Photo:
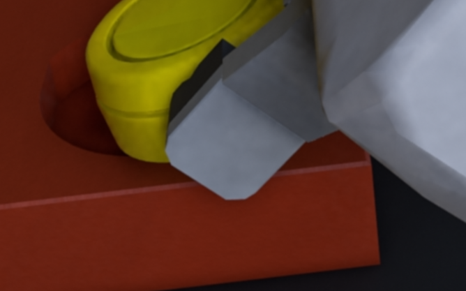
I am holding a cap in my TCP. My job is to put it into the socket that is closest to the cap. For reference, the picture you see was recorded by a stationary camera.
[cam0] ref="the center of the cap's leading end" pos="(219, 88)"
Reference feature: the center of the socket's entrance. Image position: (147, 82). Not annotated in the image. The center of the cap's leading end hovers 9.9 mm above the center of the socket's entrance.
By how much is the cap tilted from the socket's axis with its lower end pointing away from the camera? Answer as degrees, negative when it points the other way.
-8

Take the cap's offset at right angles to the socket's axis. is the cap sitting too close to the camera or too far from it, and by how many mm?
too close to the camera, 20 mm

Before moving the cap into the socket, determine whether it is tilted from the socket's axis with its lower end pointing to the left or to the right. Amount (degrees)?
Right, 16 degrees

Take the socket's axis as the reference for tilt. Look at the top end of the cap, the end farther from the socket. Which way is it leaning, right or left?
Left
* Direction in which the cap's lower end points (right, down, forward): [0.38, 0.81, 0.46]
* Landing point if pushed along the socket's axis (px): (225, 130)
